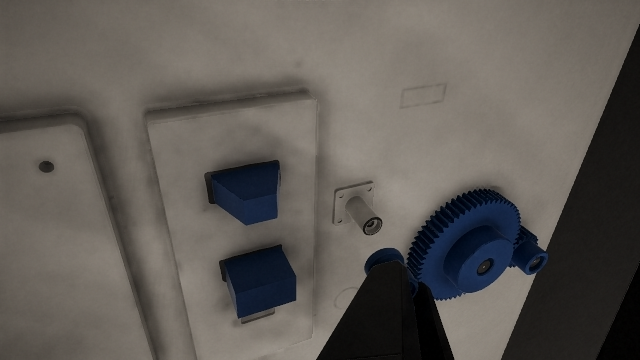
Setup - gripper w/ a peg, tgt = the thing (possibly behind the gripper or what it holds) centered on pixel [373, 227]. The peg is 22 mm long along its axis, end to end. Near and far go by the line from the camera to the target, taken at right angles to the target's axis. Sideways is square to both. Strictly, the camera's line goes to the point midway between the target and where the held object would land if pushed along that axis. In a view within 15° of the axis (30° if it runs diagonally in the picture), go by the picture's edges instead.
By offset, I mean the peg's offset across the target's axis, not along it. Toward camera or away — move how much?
1.8 mm toward the camera.
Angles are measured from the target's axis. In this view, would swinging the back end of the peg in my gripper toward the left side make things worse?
Yes
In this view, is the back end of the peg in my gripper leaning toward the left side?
Yes
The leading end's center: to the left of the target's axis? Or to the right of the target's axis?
Left
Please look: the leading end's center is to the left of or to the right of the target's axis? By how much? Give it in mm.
5.6 mm left
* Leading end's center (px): (382, 262)
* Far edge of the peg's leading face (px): (391, 272)
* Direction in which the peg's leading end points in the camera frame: [-0.27, -0.52, 0.81]
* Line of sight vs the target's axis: 49.3 degrees
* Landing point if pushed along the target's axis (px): (363, 238)
